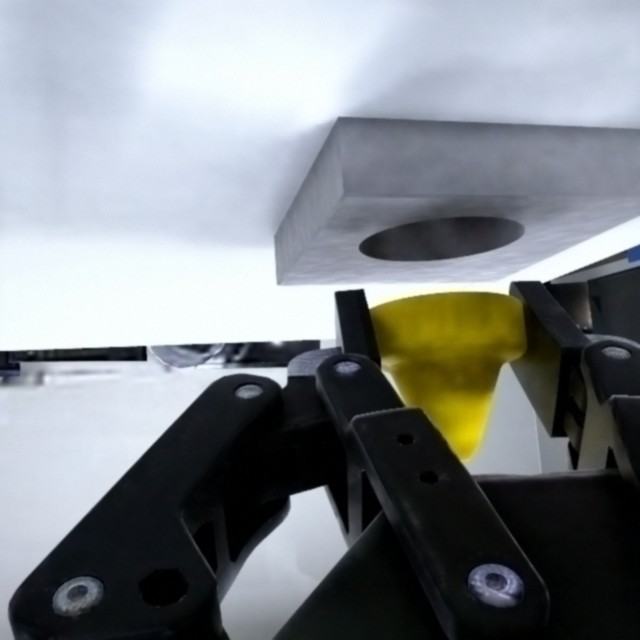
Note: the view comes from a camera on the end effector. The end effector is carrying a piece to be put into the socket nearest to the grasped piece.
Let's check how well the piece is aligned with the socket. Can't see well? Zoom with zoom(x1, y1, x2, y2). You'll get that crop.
zoom(200, 90, 580, 470)
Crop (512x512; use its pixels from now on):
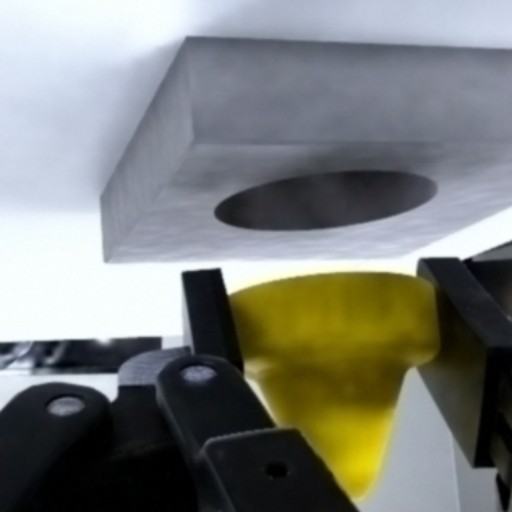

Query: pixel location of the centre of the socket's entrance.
x=323, y=204

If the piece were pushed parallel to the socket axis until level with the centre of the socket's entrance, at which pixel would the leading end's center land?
x=314, y=205

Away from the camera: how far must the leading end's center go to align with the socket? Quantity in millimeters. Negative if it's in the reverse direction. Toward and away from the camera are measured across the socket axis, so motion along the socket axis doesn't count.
-0.3

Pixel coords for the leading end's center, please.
x=323, y=299

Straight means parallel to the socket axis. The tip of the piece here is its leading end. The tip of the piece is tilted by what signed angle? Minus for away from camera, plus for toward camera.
-5°

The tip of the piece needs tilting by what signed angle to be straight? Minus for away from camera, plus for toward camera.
+5°

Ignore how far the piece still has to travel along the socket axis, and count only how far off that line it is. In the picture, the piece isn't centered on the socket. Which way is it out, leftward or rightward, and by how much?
Leftward, 1.7 mm

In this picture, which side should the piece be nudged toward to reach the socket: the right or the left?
It should be nudged toward the right.

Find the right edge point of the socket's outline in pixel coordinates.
x=437, y=191

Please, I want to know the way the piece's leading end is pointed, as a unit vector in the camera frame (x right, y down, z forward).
[-0.05, -0.97, 0.23]

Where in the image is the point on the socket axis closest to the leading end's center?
x=332, y=298

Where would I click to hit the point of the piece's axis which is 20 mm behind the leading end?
x=333, y=411

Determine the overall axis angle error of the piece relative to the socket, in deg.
5
